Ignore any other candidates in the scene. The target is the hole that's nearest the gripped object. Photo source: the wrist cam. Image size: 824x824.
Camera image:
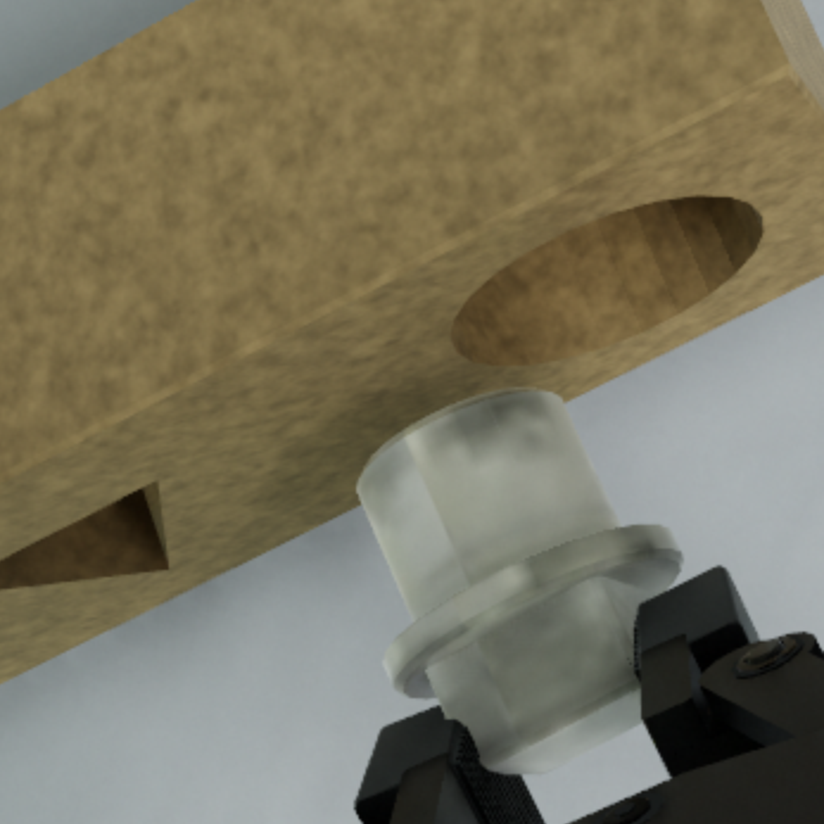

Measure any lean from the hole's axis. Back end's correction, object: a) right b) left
b
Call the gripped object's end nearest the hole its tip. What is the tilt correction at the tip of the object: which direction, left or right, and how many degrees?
Right, 3°
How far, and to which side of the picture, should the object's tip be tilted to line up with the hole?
3° to the right
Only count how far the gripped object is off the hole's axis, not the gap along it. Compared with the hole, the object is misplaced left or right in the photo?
Left
